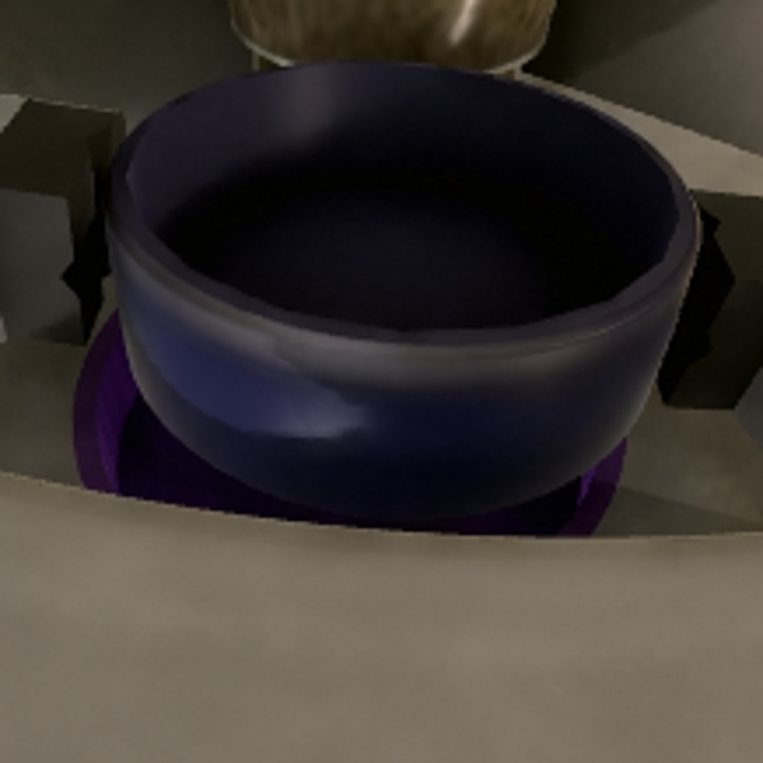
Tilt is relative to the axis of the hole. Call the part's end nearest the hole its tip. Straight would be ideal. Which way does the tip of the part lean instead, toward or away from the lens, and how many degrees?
Toward the lens, 6°
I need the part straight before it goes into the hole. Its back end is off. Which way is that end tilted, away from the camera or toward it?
Away from the camera.
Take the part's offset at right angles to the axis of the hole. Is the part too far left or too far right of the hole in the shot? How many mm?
Right, 4.5 mm
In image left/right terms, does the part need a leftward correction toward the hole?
Yes
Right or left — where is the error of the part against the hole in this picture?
Right
